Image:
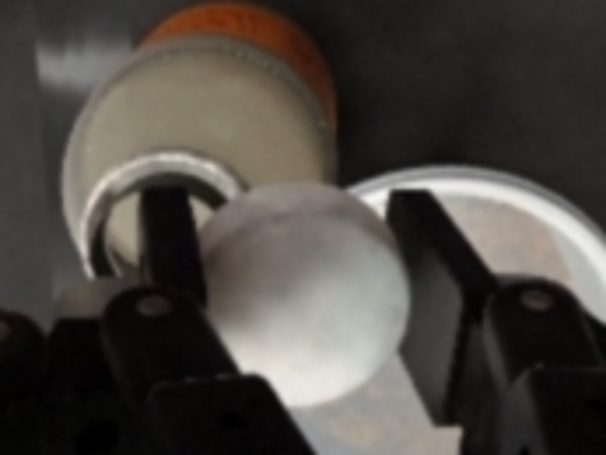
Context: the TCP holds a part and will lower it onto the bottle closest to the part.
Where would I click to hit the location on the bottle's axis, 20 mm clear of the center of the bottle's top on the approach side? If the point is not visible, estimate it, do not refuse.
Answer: x=155, y=286
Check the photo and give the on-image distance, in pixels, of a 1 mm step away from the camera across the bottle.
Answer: 5.1
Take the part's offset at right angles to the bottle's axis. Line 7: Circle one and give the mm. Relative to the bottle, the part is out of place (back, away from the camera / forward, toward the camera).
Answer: Forward, toward the camera, 11 mm
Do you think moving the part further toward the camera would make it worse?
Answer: Yes
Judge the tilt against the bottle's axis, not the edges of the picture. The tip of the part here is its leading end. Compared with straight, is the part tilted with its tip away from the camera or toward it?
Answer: It's tilted with its tip toward the camera.
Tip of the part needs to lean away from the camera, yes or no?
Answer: Yes
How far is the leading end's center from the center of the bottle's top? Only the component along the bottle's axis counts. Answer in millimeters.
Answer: 31 mm
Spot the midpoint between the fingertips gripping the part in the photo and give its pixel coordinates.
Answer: x=282, y=239
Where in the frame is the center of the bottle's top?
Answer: x=172, y=246
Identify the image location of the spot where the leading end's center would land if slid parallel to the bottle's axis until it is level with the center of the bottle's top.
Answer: x=298, y=221
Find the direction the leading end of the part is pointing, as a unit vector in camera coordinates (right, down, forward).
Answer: [0.02, -0.40, 0.92]
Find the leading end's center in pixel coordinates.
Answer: x=291, y=283
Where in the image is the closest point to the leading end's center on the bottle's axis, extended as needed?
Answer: x=144, y=311
